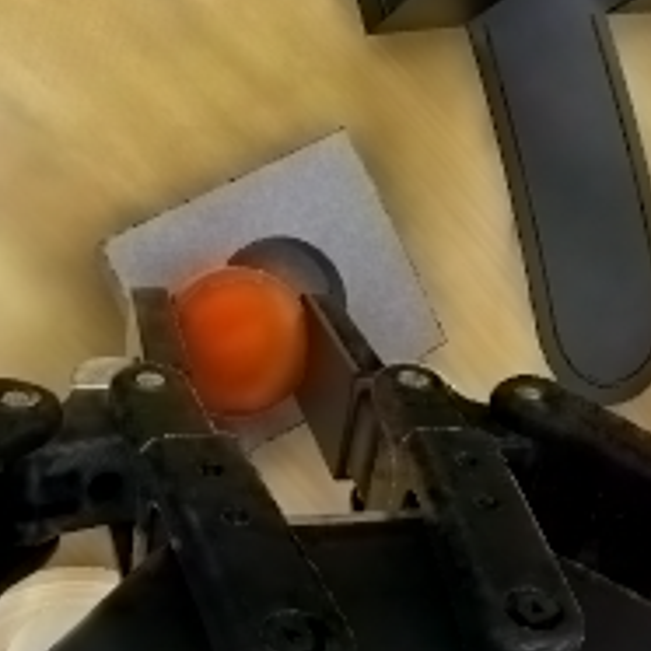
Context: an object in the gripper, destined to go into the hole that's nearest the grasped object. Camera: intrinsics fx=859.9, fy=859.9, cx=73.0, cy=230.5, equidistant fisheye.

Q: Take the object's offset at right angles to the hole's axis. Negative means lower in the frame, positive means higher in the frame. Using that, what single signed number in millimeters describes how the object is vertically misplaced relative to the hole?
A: -7.8 mm
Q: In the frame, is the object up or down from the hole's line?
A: It's down from the line in the frame.
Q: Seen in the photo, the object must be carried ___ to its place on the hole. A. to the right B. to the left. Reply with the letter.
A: A
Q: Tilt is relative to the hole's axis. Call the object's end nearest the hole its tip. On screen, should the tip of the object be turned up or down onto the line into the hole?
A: down
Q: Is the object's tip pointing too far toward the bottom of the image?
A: No
